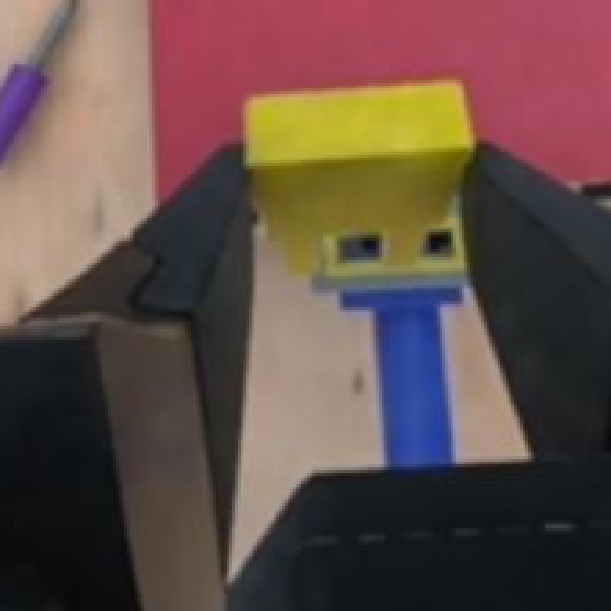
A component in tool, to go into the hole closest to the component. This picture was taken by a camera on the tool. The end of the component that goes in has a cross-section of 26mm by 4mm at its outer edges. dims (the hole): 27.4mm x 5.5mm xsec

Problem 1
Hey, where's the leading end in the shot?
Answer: (350, 266)

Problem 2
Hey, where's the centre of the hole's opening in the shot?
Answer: (394, 247)

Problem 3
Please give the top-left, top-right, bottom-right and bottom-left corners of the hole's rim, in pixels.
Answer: (335, 236), (452, 228), (455, 257), (337, 264)

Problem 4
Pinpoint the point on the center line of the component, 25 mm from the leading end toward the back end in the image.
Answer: (352, 221)

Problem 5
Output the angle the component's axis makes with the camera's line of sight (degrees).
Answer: 18°

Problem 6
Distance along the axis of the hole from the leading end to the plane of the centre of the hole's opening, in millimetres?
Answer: Hard to tell from nearly end-on: roughly 20 to 39 mm. A side view would settle it.

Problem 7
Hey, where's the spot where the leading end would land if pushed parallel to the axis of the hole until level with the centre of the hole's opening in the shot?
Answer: (371, 256)

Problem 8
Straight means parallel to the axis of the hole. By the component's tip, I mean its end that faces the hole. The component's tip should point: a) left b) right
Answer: b

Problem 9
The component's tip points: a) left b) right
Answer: a

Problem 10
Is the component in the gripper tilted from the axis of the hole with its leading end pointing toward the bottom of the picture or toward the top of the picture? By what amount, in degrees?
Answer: down, 23°

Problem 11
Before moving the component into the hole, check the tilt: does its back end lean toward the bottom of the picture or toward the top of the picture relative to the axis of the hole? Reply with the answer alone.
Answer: up

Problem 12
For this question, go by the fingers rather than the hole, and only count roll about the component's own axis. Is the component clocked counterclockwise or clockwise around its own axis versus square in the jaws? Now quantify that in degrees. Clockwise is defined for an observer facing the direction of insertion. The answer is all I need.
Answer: counterclockwise, 2°

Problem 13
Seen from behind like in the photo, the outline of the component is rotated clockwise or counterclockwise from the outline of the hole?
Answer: counterclockwise

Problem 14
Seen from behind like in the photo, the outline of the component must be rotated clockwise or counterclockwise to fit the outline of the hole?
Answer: clockwise
